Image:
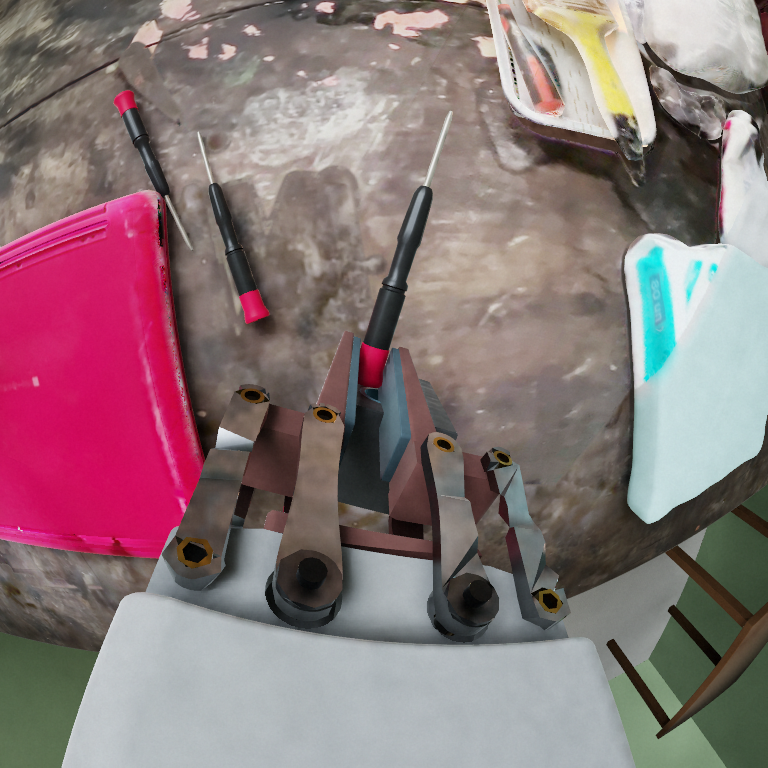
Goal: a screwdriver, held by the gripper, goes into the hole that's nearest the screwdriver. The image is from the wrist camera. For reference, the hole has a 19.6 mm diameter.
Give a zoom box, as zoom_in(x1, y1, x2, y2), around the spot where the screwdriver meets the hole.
zoom_in(260, 270, 450, 460)
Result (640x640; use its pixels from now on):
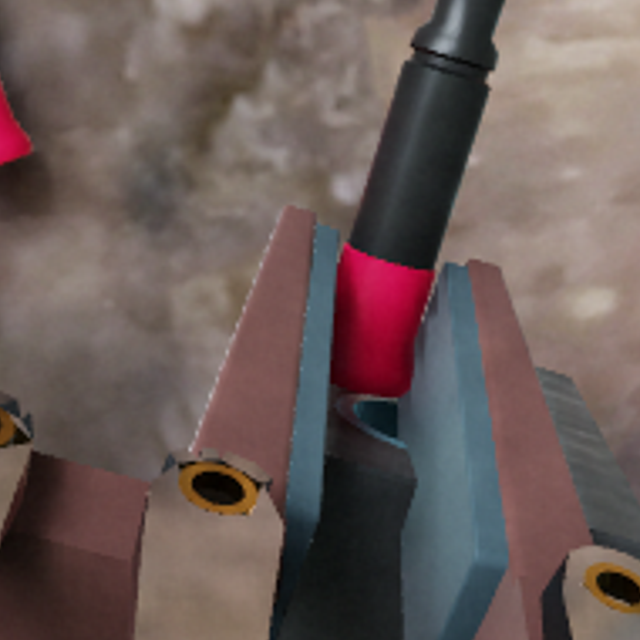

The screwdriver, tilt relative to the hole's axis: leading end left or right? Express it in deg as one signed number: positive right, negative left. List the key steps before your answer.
Leading end at [353, 377]
30 mm back along its center line: [425, 144]
If it were straight, that would be at [423, 144]
The difference has a component of 2.4 px right
At about 8.33 px/mm, that's 2.4 / 8.33 = 0.3 mm
Its back end leans asin(0.3 / 30) = 1° that way, so its leading end points left
Answer: -1
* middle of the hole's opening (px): [428, 429]
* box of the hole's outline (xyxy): [352, 400, 503, 459]
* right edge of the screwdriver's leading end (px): [409, 395]
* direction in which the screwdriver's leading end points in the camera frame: [-0.29, 0.93, 0.23]
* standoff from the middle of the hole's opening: 3.7 mm
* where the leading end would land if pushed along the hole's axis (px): [345, 404]
